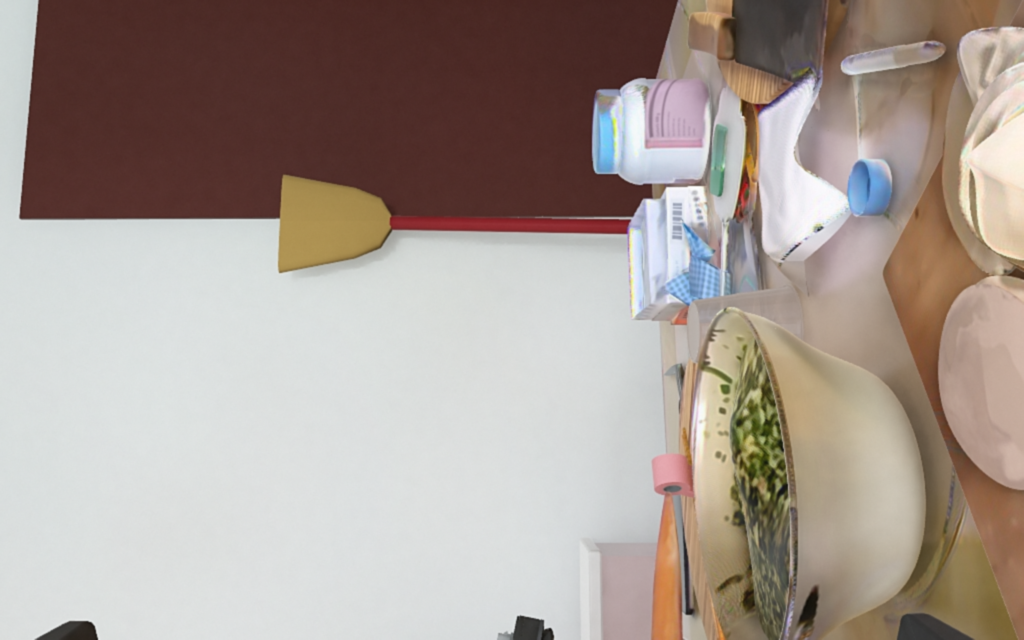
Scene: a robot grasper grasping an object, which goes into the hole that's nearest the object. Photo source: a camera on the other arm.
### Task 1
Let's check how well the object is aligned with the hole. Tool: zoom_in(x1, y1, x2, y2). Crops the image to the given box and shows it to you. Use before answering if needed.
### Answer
zoom_in(590, 450, 690, 550)
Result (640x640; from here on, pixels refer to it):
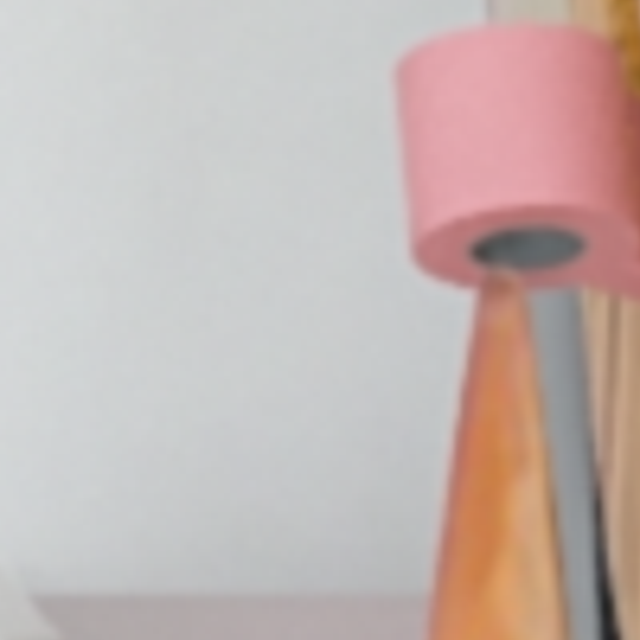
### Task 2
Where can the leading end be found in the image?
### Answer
(502, 270)
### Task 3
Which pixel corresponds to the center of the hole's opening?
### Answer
(527, 248)
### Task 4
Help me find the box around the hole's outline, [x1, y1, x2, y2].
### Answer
[474, 228, 580, 269]
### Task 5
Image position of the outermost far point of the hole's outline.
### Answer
(529, 268)
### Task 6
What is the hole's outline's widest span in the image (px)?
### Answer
107
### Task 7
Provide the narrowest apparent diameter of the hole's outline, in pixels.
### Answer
40
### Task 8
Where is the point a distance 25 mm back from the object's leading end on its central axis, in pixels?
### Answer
(500, 435)
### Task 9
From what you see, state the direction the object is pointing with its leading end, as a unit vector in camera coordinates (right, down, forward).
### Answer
[0.11, -0.84, 0.53]
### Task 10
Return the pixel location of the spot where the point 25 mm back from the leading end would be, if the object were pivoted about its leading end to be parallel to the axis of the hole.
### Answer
(520, 435)
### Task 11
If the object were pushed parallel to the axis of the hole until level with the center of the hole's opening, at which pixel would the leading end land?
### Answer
(500, 250)
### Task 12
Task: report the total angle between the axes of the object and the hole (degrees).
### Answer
7
